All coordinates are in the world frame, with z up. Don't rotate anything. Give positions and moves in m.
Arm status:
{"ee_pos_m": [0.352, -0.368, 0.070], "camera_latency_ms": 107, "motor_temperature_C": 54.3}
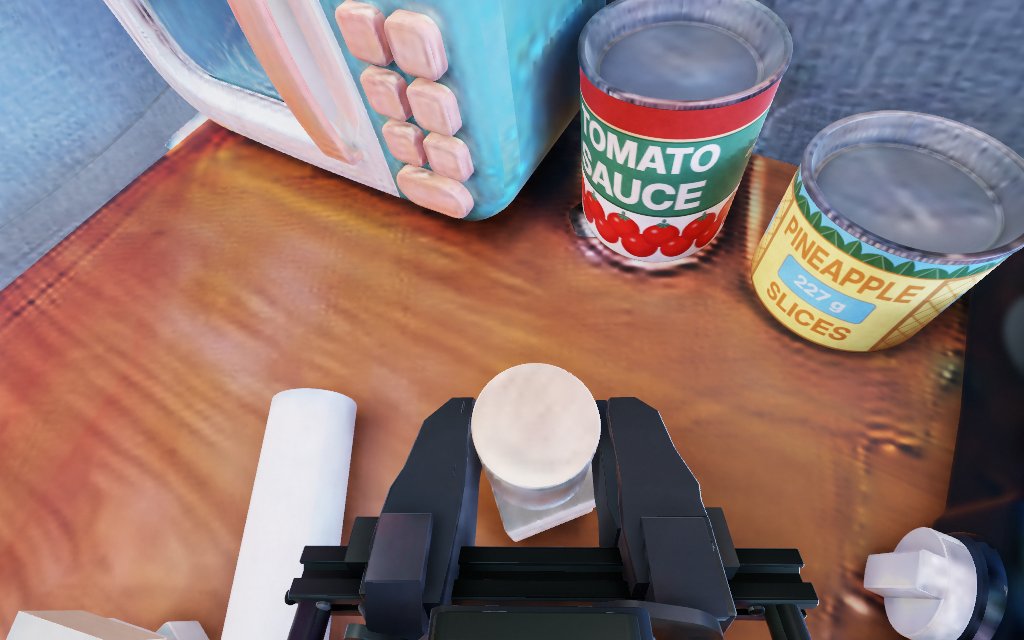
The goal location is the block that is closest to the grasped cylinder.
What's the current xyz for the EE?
[0.352, -0.368, 0.070]
